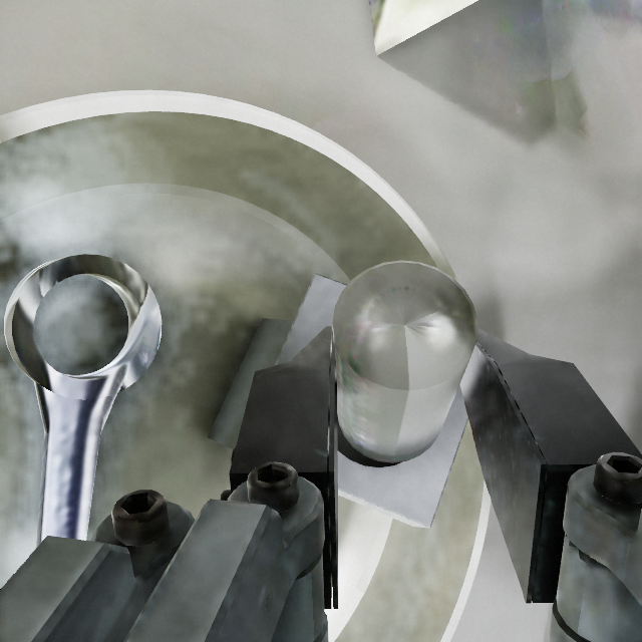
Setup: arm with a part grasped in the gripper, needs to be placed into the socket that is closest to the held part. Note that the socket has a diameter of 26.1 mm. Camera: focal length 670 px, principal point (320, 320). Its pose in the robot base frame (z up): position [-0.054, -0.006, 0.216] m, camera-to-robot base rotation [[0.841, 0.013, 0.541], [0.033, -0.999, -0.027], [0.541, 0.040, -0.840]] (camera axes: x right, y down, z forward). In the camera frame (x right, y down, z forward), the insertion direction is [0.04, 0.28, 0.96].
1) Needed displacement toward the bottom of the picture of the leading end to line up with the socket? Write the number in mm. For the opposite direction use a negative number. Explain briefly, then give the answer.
Leading end at (390, 411), socket at (377, 409)
Gap along the axis ≈ 2.5 mm
Pushed straight in, it lands at (389, 413)
Its miss has a component of 4.1 px toward the bottom of the picture
Scale that way ≈ 4.33 px/mm
Offset = 4.1 / 4.33 = 0.9 mm
Final answer: -0.9

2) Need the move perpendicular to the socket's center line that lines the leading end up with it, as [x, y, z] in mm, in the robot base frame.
[-2.1, 0.8, -1.8]

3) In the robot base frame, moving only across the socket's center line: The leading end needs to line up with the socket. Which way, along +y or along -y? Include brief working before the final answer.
Move right ≈ -2.7 mm, along [0.82, 0.05, 0.57]
Move toward the bottom of the picture ≈ -1.0 mm, along [-0.14, -0.95, 0.28]
y: -2.7 × 0.05 + -1.0 × -0.95 = 0.8 mm
Final answer: +y

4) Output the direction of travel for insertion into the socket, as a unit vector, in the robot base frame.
[0.56, -0.31, -0.77]

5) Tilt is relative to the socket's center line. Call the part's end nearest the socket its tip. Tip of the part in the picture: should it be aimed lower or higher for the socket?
higher

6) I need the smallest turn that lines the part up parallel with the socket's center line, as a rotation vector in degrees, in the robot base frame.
[8, 0, 6]

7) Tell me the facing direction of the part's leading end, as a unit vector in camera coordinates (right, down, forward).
[0.04, 0.44, 0.89]

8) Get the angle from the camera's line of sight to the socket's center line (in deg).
9°

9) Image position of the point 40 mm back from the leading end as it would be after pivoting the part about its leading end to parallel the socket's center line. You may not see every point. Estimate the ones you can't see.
(403, 375)
